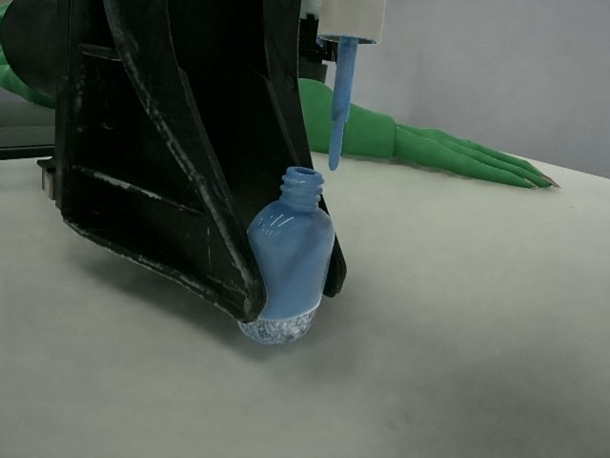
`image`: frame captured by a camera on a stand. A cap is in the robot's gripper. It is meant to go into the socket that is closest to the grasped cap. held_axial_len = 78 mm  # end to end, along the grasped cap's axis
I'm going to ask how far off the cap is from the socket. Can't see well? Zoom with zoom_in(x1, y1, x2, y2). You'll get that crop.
zoom_in(230, 60, 420, 250)
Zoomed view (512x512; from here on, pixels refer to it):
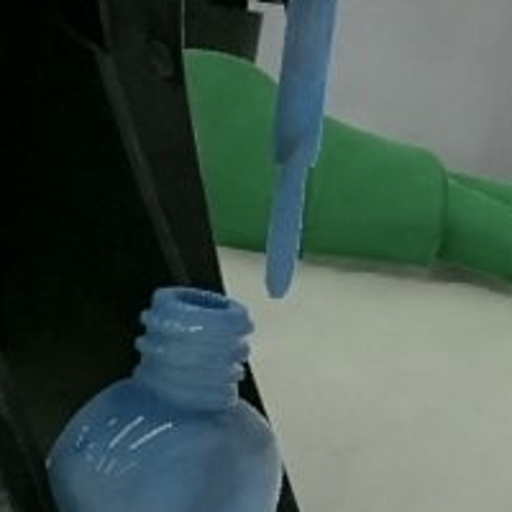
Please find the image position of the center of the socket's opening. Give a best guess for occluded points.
(201, 300)
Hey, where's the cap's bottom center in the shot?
(276, 298)
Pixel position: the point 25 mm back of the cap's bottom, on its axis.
(307, 46)
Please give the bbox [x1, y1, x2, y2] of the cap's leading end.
[263, 295, 289, 300]
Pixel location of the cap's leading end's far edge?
(276, 296)
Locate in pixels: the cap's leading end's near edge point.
(276, 300)
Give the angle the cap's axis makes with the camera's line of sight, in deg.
81 degrees
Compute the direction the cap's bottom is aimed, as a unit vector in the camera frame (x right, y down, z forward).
[-0.11, 0.96, 0.28]
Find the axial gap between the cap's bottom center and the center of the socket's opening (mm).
3.3 mm
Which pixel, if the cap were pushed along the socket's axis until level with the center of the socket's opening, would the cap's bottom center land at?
(270, 328)
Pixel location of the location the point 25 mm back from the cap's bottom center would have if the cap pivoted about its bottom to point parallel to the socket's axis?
(327, 49)
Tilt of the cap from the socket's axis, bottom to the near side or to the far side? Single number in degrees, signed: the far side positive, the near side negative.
-4
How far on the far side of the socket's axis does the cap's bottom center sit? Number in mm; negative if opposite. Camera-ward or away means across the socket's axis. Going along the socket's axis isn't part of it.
-6.4
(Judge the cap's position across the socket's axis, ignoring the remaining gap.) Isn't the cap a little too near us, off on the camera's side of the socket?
Yes
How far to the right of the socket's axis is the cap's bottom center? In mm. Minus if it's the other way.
7.8
